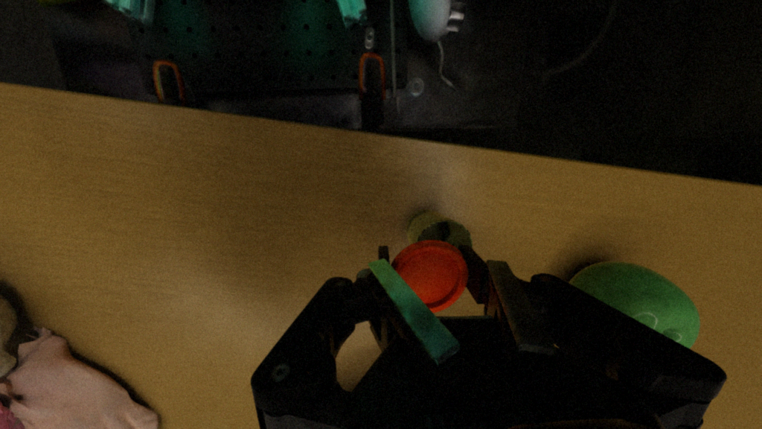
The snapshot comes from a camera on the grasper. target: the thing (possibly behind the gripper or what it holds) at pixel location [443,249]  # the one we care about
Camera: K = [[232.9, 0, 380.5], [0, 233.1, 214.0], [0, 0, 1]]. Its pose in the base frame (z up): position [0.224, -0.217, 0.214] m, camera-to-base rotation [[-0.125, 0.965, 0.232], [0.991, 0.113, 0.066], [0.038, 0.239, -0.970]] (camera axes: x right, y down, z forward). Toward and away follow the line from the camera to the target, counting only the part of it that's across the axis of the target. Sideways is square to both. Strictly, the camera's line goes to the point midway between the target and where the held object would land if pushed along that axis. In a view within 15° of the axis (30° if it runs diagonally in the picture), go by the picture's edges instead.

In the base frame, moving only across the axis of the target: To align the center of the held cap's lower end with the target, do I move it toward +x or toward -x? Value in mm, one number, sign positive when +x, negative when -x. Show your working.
Move to the right ≈ 19.2 mm, along [-0.63, 0.78, 0.00]
Move away from the viewer ≈ 2.5 mm, along [0.78, 0.63, 0.00]
x: 19.2 × -0.63 + 2.5 × 0.78 = -10.1 mm
Answer: -10.1

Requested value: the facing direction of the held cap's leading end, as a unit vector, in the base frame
[-0.07, -0.02, -1.00]

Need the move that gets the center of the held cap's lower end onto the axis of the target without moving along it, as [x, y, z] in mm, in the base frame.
[-10.2, 16.5, 0.0]

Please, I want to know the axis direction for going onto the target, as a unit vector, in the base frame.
[0.00, 0.00, -1.00]

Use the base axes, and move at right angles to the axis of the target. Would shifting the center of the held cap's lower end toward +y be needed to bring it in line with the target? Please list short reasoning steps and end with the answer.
Move to the right ≈ 19.2 mm, along [-0.63, 0.78, 0.00]
Move away from the viewer ≈ 2.5 mm, along [0.78, 0.63, 0.00]
y: 19.2 × 0.78 + 2.5 × 0.63 = 16.6 mm
Answer: yes
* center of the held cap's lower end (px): (427,275)
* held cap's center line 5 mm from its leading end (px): (429,279)
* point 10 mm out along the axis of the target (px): (447,254)
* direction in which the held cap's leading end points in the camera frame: [-0.05, -0.31, 0.95]
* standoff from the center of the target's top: 24.7 mm
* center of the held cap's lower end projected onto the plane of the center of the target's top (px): (419,259)
